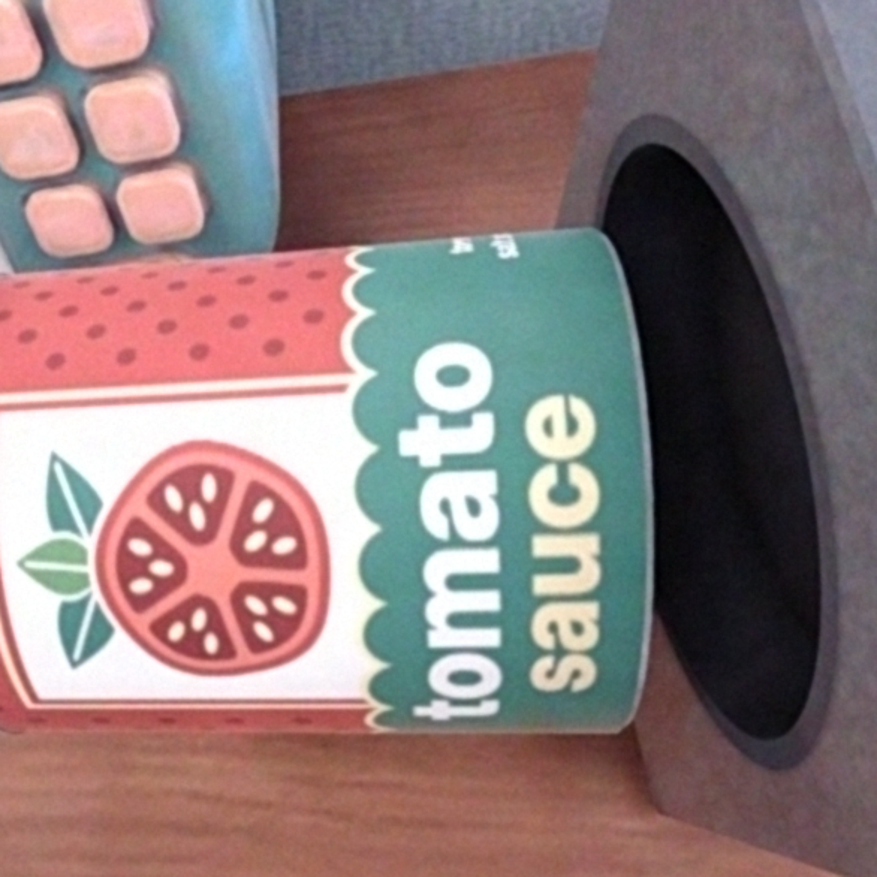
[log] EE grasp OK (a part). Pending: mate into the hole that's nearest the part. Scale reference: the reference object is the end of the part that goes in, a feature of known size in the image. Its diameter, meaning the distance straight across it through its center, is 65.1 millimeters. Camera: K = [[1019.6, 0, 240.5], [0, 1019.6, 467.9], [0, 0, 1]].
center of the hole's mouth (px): (682, 442)
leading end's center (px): (600, 479)
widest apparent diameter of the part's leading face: 505 px
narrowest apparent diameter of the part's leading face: 87 px
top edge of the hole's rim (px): (623, 161)
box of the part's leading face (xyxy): [565, 227, 656, 731]
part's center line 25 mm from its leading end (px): (408, 486)
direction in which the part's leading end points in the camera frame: [0.98, -0.04, -0.18]
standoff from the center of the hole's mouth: 6.9 mm
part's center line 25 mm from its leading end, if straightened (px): (412, 513)
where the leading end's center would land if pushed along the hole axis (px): (653, 469)
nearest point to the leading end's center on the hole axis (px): (622, 453)
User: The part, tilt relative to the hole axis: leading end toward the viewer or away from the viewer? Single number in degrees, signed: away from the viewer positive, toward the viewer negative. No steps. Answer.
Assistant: -2
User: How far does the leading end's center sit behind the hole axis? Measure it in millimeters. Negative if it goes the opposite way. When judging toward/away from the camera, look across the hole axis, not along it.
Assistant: 15.2
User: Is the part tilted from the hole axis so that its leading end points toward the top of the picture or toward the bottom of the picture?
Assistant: down
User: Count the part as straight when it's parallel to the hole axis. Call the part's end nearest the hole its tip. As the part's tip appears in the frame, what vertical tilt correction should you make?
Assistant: Tip tilted up
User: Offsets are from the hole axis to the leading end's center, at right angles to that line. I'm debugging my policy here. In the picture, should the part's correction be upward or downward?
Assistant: Upward
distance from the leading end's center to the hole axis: 15.5 mm
